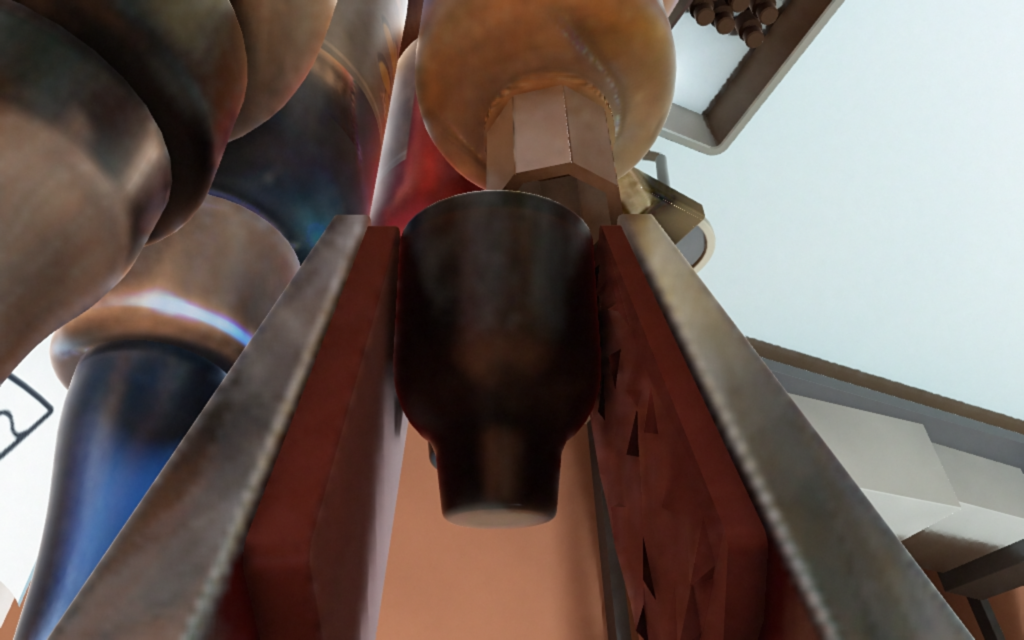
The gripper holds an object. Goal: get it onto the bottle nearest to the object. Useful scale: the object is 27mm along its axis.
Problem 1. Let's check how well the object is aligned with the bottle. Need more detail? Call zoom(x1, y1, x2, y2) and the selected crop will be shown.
zoom(190, 0, 750, 560)
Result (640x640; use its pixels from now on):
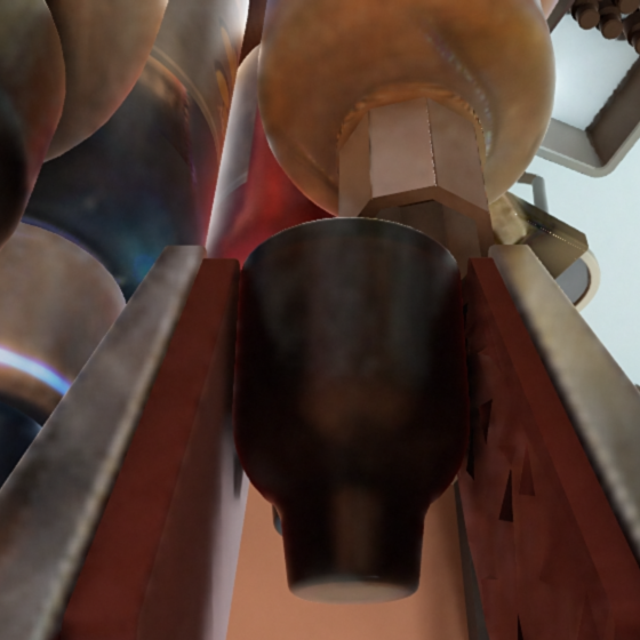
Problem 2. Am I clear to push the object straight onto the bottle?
No. Swing the object's tail end 14 deg towards the camera, pivoting on its leading end. Shift the object 6.3 mm right and 0.9 mm away from the camera. Then guide it straight on.
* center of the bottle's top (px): [418, 251]
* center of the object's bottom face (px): [350, 281]
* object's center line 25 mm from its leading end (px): [352, 565]
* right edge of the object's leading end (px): [460, 277]
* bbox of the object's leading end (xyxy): [240, 214, 460, 335]
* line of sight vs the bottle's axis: 41 deg
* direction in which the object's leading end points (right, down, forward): [-0.01, -0.89, 0.45]
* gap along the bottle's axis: 4.7 mm
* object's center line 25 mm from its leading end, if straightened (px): [350, 533]
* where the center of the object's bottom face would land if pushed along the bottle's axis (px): [350, 247]
